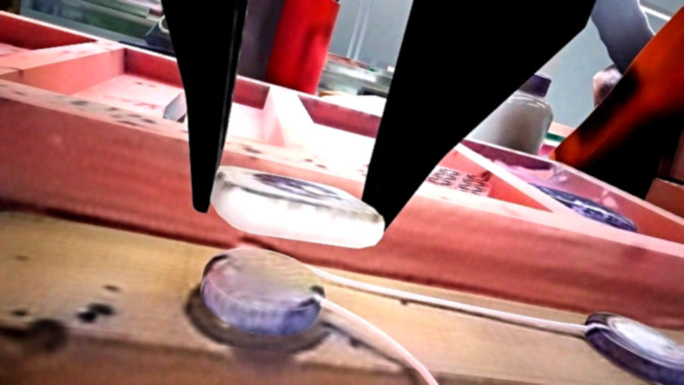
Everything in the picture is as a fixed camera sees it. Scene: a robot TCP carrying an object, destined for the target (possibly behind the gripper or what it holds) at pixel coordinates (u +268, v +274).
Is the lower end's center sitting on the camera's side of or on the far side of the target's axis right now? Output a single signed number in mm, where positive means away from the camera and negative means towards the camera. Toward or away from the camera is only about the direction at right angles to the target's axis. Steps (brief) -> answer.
Lower end at (289, 223), target at (268, 274)
Gap along the axis ≈ 16.8 mm
Pushed straight on, it lands at (274, 276)
Its miss has a component of 0.1 px towards the camera
Scale that way ≈ 1.63 px/mm
Offset = 0.1 / 1.63 = 0.1 mm
Final answer: -0.1

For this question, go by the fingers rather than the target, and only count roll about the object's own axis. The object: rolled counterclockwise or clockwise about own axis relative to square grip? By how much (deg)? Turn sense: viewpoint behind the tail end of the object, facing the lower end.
counterclockwise, 14°

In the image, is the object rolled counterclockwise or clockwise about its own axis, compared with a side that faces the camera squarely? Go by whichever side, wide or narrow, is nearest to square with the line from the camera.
counterclockwise

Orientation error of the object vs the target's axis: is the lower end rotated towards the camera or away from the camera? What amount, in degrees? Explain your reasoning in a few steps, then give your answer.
If it were straight, the object would be seen about 69° from end-on
It's seen about 77° from end-on
Its tail end leans 77 - 69 = 8° away from the camera, so its lower end points towards the camera
Final answer: towards, 8°
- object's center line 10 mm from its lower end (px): (297, 189)
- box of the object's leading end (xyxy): [202, 194, 384, 255]
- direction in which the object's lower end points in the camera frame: [-0.26, 0.96, 0.14]
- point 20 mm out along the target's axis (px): (285, 211)
